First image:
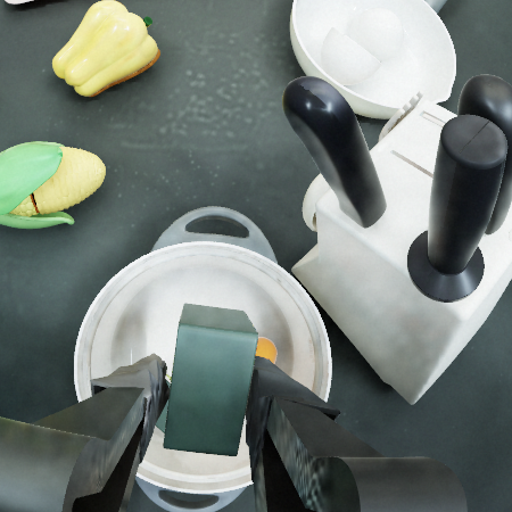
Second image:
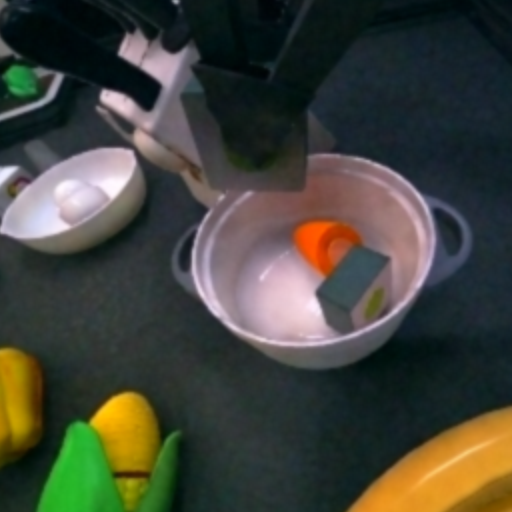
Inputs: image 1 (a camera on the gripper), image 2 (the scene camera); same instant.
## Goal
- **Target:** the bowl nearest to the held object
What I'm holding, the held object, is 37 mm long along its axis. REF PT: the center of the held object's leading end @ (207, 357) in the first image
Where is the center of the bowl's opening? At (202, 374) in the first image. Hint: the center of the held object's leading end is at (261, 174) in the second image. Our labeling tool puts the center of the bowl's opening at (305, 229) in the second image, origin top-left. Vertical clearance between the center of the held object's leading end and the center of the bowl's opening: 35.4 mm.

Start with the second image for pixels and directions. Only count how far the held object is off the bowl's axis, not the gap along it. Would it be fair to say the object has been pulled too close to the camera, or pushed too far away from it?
pushed
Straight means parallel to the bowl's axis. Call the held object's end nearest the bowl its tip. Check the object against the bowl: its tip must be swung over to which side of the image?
Right
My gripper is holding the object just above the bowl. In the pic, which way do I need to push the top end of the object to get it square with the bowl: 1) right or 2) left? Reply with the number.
2
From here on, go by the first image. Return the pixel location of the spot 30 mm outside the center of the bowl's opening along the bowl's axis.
(203, 388)
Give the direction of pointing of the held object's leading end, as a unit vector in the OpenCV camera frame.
[0.01, -0.06, 1.00]
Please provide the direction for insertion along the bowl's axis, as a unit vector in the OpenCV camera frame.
[0.01, 0.08, 1.00]
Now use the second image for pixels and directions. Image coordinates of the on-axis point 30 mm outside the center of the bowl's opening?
(294, 181)
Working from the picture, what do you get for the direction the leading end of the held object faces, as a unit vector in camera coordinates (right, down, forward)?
[0.05, 0.61, 0.79]
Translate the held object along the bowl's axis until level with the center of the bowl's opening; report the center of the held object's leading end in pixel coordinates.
(279, 231)
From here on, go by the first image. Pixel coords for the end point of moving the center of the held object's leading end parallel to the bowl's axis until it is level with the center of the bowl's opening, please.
(205, 345)
